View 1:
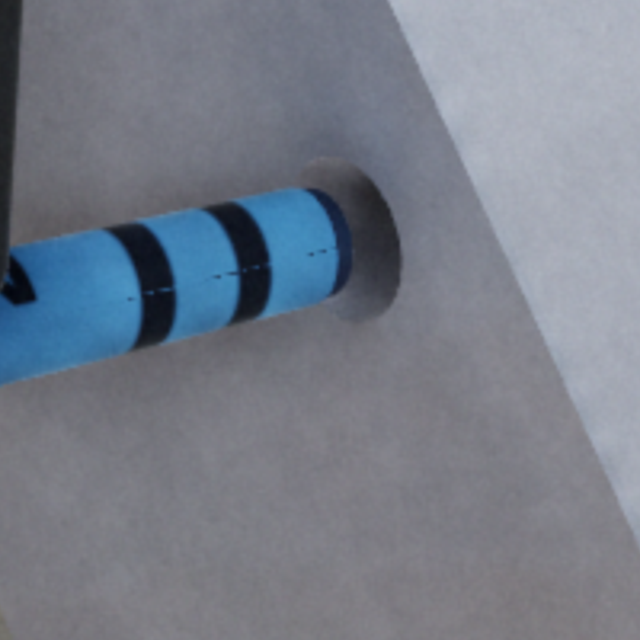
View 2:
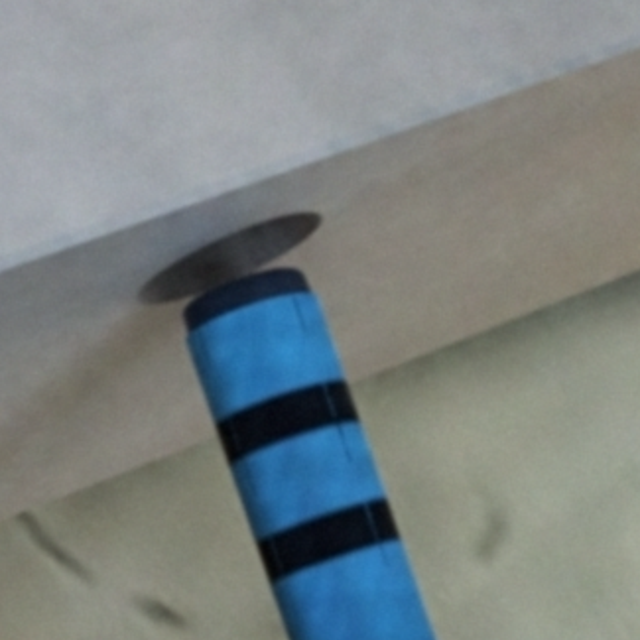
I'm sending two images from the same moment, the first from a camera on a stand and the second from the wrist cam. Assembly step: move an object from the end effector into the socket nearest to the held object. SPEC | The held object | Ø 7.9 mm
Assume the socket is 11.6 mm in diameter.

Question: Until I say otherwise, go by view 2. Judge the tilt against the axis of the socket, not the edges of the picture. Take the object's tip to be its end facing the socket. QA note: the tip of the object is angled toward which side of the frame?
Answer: Right
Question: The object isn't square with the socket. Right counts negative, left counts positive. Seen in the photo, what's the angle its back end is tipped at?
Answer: 5.2°
